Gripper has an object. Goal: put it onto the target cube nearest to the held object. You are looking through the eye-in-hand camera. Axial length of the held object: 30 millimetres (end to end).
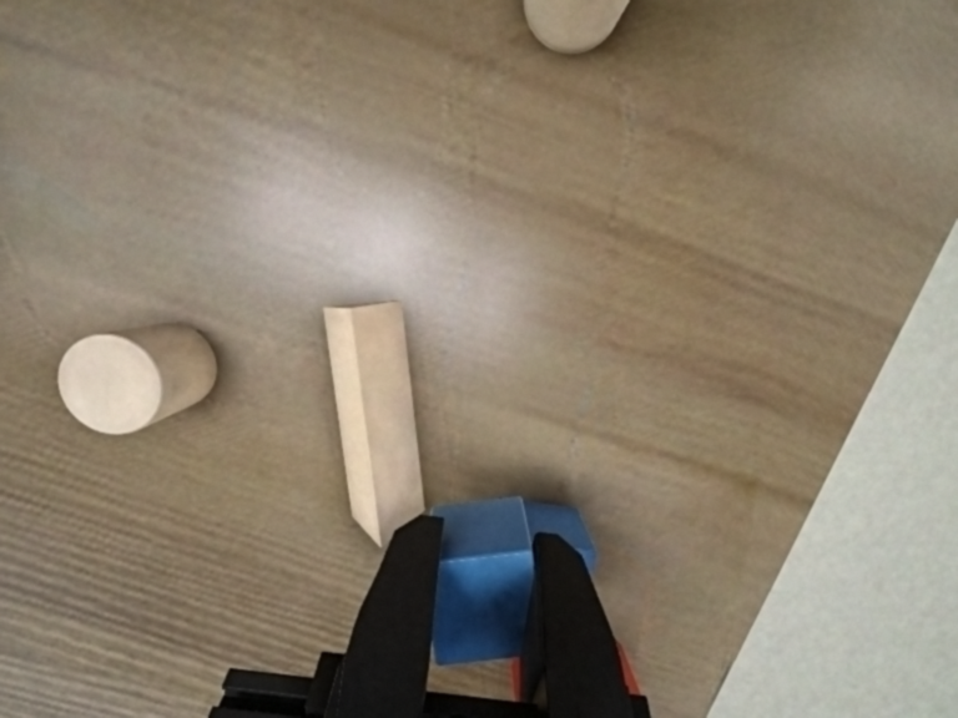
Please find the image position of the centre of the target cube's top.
x=542, y=589
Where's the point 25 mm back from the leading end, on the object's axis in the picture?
x=482, y=597
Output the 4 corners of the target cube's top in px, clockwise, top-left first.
x=503, y=538, x=597, y=551, x=579, y=638, x=487, y=626
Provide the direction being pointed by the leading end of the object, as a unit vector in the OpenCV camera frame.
[0.00, -0.17, 0.99]
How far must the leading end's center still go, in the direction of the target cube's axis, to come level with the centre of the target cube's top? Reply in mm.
1 mm
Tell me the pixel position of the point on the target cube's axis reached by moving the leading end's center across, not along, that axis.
x=542, y=590
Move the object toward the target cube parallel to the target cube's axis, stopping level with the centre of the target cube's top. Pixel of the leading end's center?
x=481, y=542
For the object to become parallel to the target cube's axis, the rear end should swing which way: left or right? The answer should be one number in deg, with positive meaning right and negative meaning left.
0
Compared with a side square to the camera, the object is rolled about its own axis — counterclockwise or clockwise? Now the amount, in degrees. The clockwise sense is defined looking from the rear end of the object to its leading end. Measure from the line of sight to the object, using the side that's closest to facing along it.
Counterclockwise, 6°
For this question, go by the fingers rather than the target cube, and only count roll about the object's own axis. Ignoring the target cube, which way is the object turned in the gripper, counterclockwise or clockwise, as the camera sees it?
It's turned counterclockwise in the gripper.
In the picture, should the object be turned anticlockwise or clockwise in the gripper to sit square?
clockwise
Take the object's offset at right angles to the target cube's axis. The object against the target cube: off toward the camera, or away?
toward the camera
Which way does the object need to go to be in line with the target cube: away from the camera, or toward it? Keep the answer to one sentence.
It needs to go away from the camera.
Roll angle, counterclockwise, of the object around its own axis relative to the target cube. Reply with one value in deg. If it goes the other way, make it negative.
+16
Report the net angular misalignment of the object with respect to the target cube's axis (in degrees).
1°
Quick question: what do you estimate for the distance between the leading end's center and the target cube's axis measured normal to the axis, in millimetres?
24 mm
